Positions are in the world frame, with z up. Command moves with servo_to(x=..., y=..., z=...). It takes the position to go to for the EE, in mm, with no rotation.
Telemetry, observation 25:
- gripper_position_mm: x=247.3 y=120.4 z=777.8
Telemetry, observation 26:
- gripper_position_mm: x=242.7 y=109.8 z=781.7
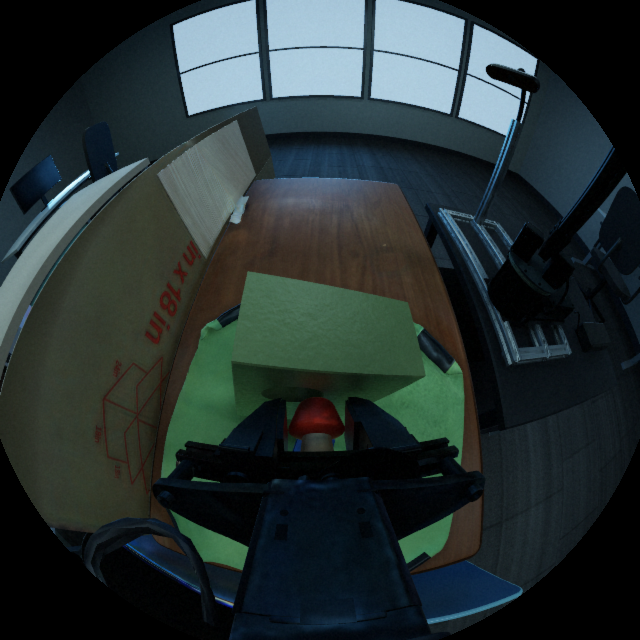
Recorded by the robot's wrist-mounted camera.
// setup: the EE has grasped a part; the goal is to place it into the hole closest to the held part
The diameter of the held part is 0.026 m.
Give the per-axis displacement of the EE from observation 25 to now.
x=-4.6 y=-10.6 z=3.9
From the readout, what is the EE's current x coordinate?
242.7 mm
